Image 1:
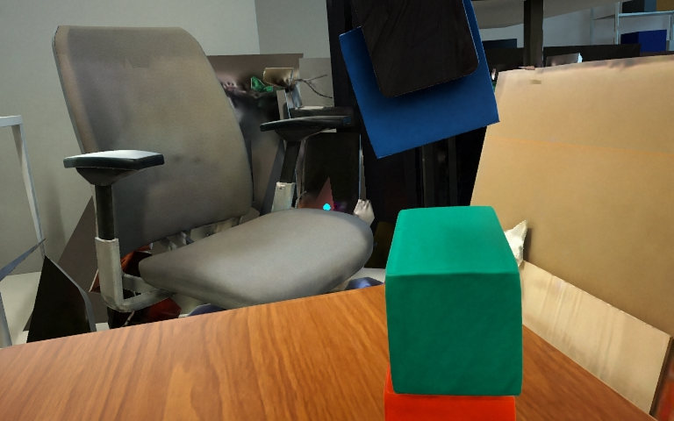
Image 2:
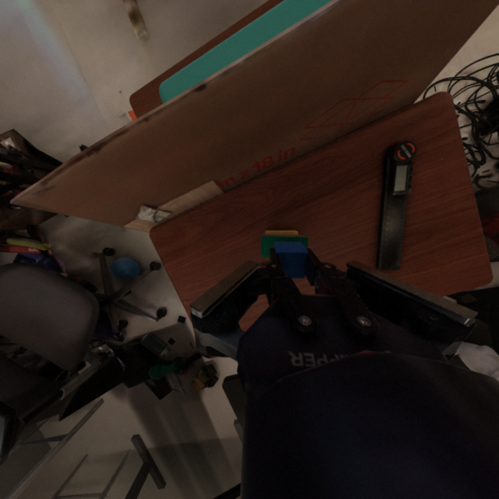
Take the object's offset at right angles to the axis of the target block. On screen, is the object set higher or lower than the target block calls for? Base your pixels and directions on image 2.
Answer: lower

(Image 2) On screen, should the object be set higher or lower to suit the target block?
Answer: higher

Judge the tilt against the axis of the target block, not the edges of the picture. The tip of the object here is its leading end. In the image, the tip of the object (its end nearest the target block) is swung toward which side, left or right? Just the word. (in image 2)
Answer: left

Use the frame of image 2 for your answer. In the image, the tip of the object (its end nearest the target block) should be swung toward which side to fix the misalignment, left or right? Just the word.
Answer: right

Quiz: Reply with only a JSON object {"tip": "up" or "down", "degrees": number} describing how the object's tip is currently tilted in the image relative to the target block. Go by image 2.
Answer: {"tip": "up", "degrees": 13.7}

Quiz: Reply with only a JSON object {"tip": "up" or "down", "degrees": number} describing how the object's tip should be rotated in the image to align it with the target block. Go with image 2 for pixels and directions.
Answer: {"tip": "down", "degrees": 13.7}

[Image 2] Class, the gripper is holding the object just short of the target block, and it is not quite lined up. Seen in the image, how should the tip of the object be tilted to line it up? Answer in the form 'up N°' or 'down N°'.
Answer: down 13.7°
